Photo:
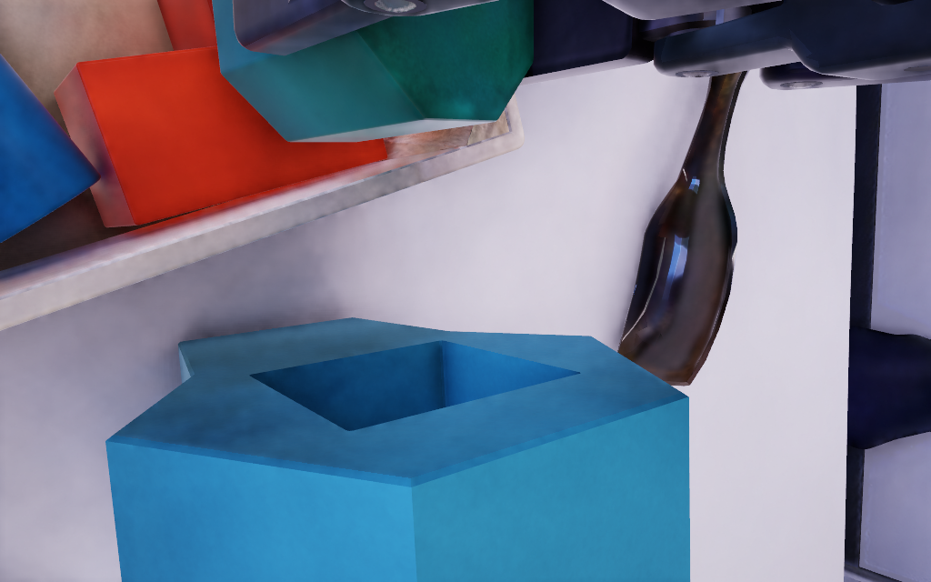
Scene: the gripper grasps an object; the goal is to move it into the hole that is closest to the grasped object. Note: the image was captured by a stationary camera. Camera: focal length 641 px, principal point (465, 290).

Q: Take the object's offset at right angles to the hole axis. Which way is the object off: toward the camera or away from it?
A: Away from the camera, 2.2 mm.
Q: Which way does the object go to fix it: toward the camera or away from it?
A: Toward the camera, 2.2 mm.
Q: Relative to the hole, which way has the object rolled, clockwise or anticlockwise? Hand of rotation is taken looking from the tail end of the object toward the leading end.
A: Anticlockwise
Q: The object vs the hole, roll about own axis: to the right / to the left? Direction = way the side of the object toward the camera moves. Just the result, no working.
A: Right
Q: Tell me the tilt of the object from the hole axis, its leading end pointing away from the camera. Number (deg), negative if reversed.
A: 3
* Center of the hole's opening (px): (407, 373)
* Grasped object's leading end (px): (384, 132)
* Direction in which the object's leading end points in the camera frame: [0.06, 0.98, 0.17]
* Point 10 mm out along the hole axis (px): (404, 318)
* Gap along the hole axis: 42.6 mm
